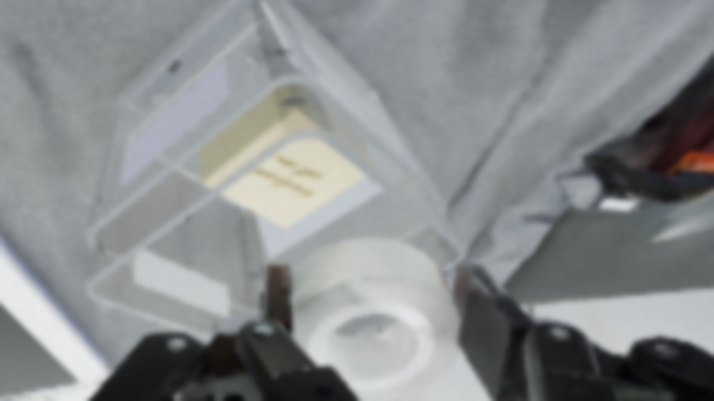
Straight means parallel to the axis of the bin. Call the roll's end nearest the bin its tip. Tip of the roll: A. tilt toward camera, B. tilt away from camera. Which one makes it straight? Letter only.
A
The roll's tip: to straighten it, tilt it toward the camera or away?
Toward, by 21°.
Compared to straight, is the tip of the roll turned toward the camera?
No
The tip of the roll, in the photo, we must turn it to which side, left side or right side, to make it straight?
left
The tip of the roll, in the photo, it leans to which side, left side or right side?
right
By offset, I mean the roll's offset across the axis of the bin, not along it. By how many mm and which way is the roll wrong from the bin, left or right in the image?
22.9 mm right
